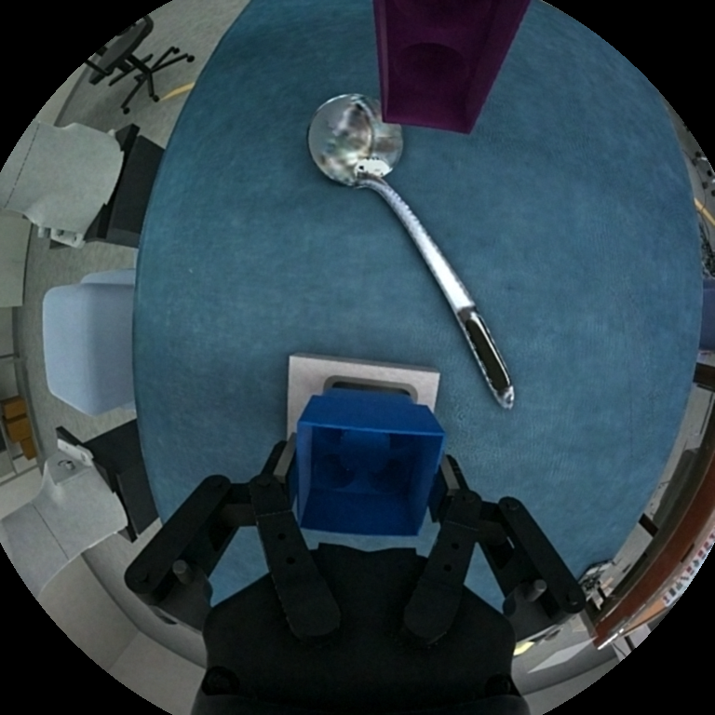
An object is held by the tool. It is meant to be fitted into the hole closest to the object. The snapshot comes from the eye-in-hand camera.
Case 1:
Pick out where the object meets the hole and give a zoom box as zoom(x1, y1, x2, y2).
zoom(260, 340, 440, 520)
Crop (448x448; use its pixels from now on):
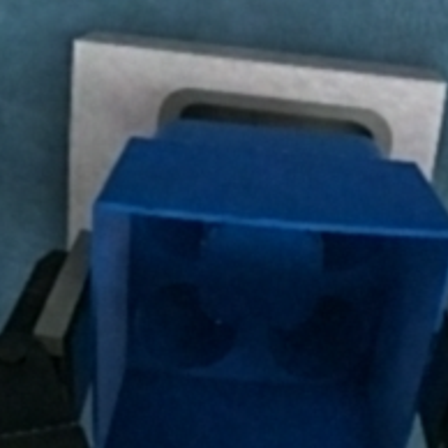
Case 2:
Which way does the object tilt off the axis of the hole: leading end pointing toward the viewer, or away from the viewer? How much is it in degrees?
0 deg
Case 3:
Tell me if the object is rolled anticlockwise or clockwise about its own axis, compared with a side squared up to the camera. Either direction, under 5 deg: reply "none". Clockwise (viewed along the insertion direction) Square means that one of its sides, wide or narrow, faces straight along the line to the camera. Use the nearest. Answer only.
clockwise
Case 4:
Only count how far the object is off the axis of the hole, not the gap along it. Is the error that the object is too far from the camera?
No
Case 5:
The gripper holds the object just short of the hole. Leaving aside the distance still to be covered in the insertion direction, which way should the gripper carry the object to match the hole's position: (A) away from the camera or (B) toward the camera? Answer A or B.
A
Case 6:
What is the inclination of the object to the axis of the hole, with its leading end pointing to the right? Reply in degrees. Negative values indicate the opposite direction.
-6
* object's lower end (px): (259, 235)
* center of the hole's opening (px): (265, 208)
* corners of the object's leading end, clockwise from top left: (150, 115), (390, 136), (354, 336), (139, 319)
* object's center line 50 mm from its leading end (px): (261, 349)
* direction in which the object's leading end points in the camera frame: [0.01, -0.18, 0.98]
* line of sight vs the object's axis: 26 deg
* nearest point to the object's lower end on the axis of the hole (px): (255, 254)
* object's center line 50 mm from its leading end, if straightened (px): (235, 343)
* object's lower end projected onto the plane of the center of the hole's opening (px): (268, 192)
